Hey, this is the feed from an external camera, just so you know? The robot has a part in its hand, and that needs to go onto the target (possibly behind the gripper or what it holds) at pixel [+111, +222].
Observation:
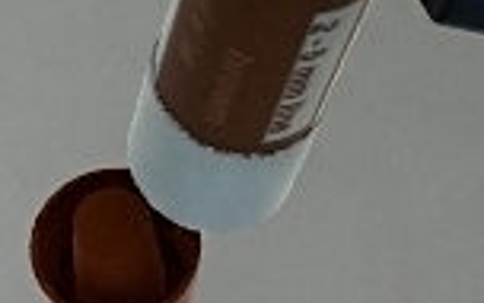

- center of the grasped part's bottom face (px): (209, 160)
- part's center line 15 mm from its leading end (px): (238, 85)
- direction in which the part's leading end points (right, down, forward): [-0.16, 0.34, 0.93]
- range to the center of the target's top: 21.8 cm
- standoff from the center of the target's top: 6.5 mm
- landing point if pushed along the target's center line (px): (210, 189)
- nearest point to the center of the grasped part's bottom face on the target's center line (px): (108, 195)
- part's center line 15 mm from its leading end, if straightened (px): (207, 88)

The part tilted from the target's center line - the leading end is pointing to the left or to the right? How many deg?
12° left

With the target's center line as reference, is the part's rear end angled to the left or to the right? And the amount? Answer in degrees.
12° right

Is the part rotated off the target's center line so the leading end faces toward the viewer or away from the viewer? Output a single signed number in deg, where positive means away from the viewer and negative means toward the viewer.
-1

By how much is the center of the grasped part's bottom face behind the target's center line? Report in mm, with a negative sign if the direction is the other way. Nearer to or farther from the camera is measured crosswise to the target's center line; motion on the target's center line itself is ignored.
+2.9

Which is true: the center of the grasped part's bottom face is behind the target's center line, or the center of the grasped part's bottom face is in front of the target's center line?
behind

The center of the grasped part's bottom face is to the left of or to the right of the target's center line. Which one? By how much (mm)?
10.8 mm right

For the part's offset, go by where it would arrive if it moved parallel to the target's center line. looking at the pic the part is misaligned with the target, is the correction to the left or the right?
to the left
